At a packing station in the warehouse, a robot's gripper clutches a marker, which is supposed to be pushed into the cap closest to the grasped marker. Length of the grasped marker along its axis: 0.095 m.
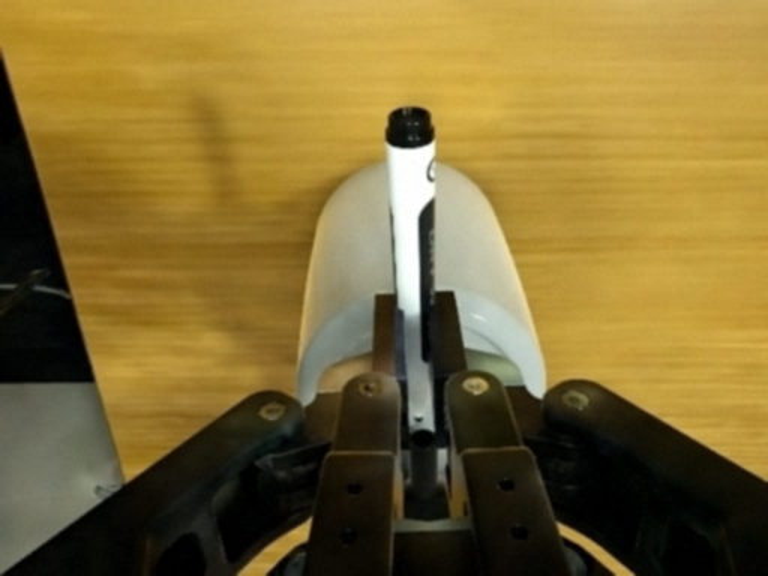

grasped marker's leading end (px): [418, 422]
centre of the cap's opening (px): [422, 438]
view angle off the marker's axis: 40.5 deg
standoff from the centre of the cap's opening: 13.9 mm
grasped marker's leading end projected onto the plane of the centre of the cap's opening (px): [420, 456]
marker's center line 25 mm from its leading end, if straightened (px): [415, 353]
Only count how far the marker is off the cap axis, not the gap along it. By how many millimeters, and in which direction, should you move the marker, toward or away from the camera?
8.1 mm away from the camera
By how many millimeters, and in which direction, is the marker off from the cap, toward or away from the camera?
8.1 mm toward the camera
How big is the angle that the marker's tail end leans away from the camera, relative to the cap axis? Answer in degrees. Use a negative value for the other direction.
-8.6
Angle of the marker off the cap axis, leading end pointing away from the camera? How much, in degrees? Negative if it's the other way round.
8.6
